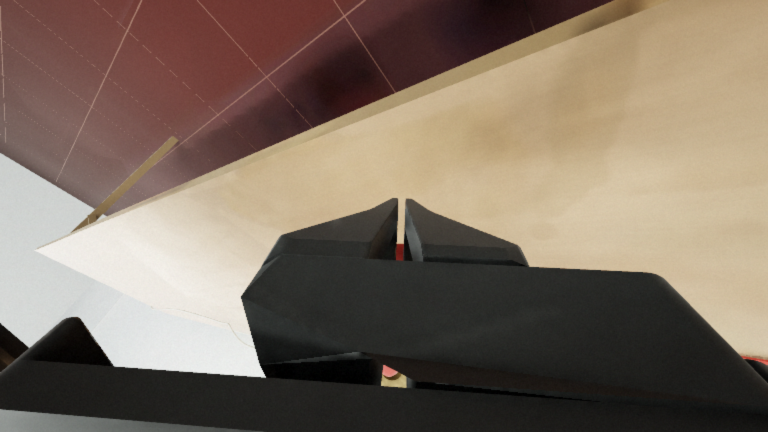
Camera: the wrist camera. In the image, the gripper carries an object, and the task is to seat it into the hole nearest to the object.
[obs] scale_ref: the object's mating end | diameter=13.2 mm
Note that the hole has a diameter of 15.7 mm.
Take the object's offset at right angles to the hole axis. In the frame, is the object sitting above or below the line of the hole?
Below
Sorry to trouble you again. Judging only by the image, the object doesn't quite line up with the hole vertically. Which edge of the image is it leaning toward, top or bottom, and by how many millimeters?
Bottom, 4 mm
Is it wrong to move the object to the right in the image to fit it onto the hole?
No
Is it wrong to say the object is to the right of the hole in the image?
Yes
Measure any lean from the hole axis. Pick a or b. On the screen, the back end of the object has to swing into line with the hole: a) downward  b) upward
a
